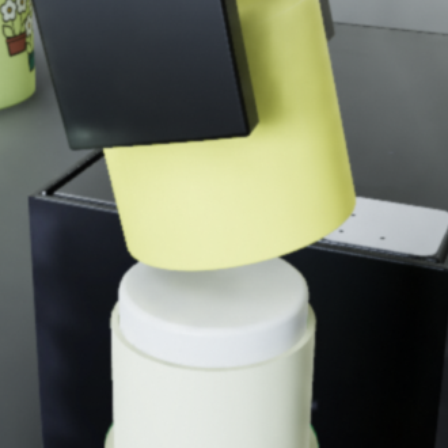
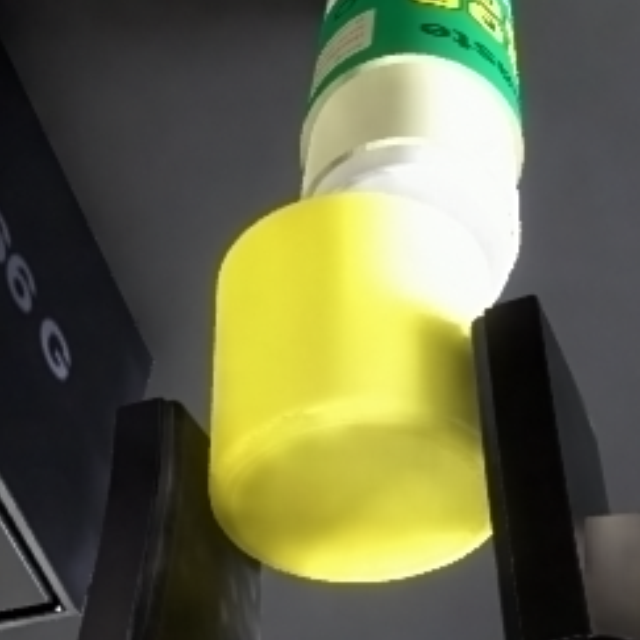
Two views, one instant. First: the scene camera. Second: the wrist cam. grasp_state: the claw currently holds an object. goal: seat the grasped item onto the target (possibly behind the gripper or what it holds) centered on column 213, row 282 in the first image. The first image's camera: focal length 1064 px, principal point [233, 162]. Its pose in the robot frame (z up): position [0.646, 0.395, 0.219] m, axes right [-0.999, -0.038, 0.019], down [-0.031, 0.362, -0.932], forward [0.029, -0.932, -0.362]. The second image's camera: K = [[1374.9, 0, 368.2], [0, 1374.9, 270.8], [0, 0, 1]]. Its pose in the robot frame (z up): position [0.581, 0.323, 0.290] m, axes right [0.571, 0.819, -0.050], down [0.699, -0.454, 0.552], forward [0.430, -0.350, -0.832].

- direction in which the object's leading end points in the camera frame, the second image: [-0.04, -0.71, 0.70]
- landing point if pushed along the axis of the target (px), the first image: [239, 267]
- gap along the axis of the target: 7.0 mm
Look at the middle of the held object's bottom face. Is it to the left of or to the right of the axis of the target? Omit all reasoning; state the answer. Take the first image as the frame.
right
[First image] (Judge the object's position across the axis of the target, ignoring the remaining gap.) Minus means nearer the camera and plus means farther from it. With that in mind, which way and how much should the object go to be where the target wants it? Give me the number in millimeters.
-4.6 mm
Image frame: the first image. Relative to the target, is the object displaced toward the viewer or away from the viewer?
Away from the viewer
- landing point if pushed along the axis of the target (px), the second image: [357, 258]
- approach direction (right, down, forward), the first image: [-0.02, 0.93, 0.36]
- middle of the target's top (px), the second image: [406, 259]
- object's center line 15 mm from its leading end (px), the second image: [358, 394]
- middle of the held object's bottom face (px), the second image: [353, 291]
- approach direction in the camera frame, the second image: [0.05, -0.55, 0.83]
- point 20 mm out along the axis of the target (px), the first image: [215, 138]
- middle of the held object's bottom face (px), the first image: [241, 219]
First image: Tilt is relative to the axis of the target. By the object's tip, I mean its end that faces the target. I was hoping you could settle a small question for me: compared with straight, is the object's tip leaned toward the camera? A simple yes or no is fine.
Yes
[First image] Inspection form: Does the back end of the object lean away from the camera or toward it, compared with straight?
The back end leans 3° away from the camera.
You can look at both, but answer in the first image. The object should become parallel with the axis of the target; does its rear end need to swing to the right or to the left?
right
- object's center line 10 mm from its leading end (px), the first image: [225, 149]
